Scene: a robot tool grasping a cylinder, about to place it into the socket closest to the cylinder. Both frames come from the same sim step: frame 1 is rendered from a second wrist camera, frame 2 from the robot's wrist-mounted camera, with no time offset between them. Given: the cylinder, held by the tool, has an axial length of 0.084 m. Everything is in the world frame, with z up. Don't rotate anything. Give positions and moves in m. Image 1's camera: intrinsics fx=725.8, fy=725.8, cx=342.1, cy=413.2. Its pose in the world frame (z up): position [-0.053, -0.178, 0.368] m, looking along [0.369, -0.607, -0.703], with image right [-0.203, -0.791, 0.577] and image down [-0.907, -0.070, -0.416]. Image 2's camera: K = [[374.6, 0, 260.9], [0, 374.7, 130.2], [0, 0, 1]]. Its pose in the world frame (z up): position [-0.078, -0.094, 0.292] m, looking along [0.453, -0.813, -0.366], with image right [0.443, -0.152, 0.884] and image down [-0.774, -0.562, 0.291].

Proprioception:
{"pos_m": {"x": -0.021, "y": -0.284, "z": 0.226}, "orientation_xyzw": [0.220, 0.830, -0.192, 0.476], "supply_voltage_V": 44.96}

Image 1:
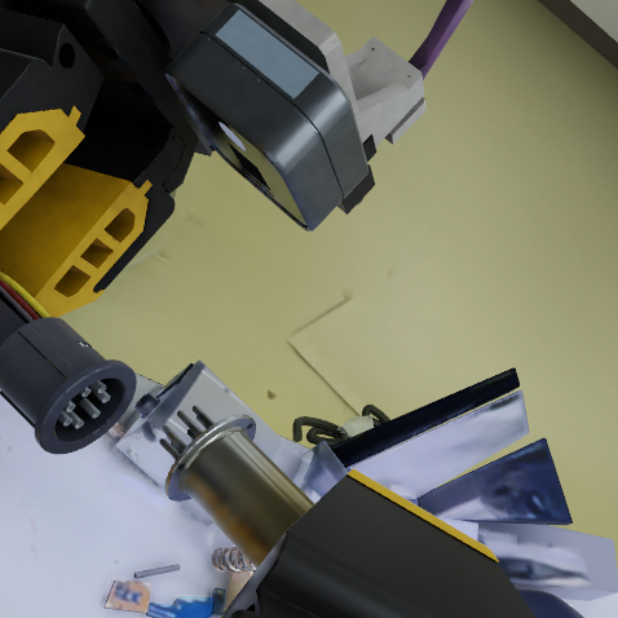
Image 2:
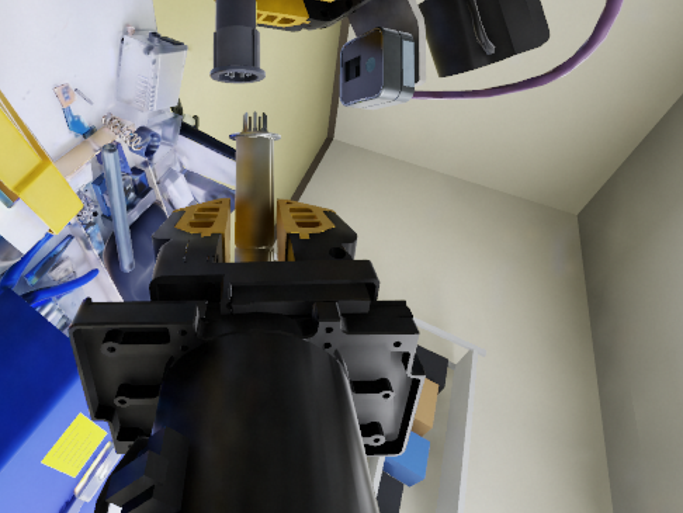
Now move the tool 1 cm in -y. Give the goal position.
{"x": -0.021, "y": -0.294, "z": 0.226}
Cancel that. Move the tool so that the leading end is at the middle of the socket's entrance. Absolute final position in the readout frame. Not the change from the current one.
{"x": -0.014, "y": -0.265, "z": 0.215}
